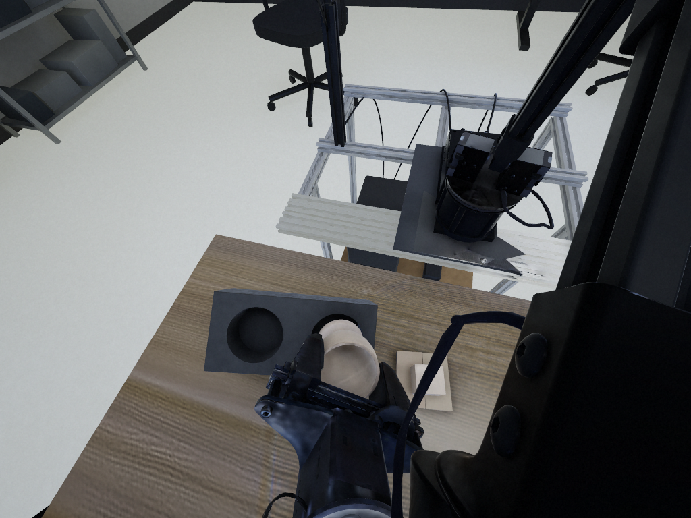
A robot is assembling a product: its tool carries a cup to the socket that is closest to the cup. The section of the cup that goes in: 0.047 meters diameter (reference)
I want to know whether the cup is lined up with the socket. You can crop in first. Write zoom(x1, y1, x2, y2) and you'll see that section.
zoom(280, 300, 380, 400)
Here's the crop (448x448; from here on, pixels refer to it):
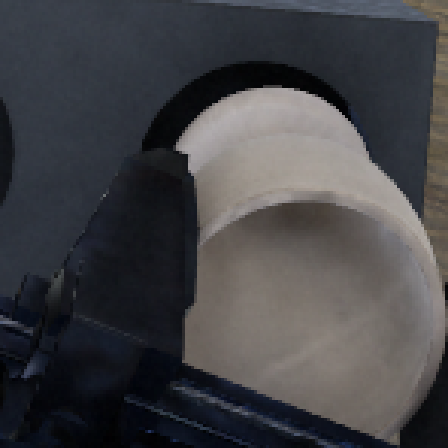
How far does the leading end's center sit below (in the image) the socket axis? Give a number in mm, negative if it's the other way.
-2.6
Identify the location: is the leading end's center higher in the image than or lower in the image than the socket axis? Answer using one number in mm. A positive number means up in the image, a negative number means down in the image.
2.6
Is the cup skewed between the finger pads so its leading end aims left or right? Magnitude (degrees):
0 degrees
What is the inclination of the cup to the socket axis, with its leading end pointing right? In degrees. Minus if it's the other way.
-1
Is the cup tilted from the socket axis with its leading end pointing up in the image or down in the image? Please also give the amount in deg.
up, 8 degrees
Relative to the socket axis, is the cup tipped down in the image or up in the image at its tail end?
down
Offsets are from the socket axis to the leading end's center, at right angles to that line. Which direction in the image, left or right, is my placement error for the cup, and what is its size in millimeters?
Right, 1.8 mm
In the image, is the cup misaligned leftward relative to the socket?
No
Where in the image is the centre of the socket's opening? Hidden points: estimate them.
(256, 183)
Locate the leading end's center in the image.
(268, 187)
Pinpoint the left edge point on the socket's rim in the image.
(134, 186)
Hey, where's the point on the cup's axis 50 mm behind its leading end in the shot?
(294, 309)
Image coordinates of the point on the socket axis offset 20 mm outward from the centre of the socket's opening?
(261, 209)
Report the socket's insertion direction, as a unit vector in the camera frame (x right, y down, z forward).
[-0.08, 0.06, 0.99]
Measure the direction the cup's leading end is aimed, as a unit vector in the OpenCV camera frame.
[-0.11, -0.08, 0.99]
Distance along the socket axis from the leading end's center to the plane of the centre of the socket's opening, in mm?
Hard to tell from nearly end-on: roughly 0 to 17 mm. A side view would settle it.
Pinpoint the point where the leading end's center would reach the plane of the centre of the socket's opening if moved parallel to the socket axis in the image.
(264, 170)
